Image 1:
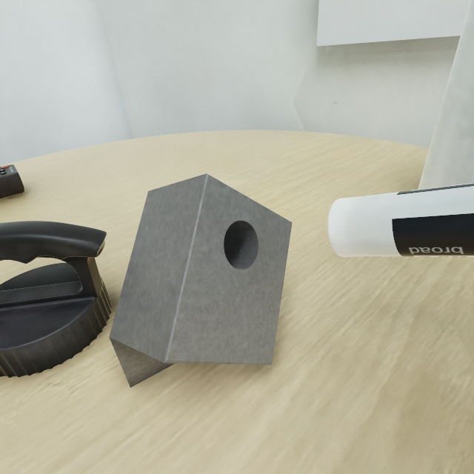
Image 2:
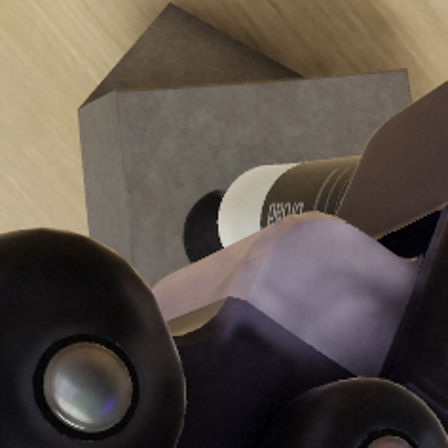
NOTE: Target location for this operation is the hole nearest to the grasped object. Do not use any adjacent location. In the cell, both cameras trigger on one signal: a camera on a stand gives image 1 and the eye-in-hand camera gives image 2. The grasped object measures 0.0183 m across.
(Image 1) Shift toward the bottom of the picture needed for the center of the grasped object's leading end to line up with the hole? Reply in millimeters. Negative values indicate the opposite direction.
4.3
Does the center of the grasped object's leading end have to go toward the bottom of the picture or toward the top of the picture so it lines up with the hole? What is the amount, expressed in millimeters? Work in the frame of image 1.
down, 4.3 mm
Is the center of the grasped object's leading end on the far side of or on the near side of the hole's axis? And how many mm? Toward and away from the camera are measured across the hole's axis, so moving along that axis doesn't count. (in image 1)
far side, 5.6 mm
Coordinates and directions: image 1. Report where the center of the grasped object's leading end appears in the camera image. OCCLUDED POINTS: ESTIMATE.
(341, 227)
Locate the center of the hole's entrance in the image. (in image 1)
(242, 245)
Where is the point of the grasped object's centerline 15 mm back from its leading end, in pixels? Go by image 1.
(392, 224)
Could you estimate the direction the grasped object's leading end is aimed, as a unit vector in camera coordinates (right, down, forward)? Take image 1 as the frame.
[-0.70, 0.04, 0.71]
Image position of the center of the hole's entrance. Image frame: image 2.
(231, 236)
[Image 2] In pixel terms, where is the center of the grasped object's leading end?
(272, 222)
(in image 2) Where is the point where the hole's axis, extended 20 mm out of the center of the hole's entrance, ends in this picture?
(267, 238)
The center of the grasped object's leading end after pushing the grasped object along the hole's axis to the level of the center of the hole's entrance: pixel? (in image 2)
(200, 219)
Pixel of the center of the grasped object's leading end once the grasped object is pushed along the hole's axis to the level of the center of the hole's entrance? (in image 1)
(251, 233)
